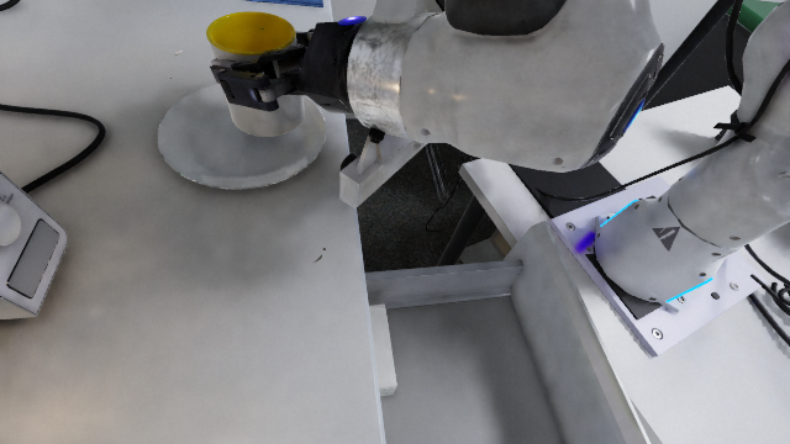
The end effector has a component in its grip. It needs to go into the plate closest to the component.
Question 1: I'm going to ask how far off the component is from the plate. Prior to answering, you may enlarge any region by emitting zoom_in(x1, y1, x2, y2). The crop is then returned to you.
zoom_in(70, 0, 420, 350)
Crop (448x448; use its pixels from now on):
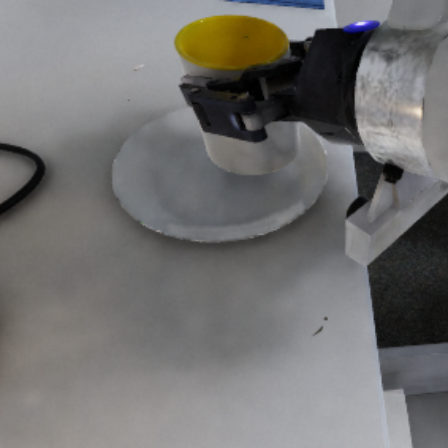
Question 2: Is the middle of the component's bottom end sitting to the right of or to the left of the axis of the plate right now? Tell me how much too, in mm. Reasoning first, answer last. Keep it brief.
Bottom at x=254, y=146, plate at x=225, y=163
Gap along the axis ≈ 16.2 mm
Pushed straight in, it lands at x=257, y=159
Its miss has a component of 31.8 px right
Scale that way ≈ 1.12 px/mm
Offset = 31.8 / 1.12 = 28.4 mm
So: 28.4 mm right
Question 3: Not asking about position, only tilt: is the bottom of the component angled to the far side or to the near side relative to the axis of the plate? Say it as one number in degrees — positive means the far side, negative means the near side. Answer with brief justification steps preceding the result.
Bottom at x=254, y=146
50 mm back along its center line: x=244, y=96
If it were straight, that would be at x=246, y=97
The difference has a component of 1.5 px to the far side
At about 0.74 px/mm, that's 1.5 / 0.74 = 2.0 mm
Its upper end leans asin(2.0 / 50) = 2° that way, so its bottom points to the near side
So: -2
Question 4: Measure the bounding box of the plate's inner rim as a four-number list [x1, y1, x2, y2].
[115, 103, 325, 238]
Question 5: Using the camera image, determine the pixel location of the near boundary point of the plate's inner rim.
x=239, y=236
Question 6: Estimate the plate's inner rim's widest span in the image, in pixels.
211
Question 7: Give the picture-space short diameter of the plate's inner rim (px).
134
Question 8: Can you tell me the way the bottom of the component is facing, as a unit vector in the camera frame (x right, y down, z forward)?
[-0.11, 0.59, 0.80]
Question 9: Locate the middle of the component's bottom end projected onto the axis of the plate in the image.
x=222, y=149
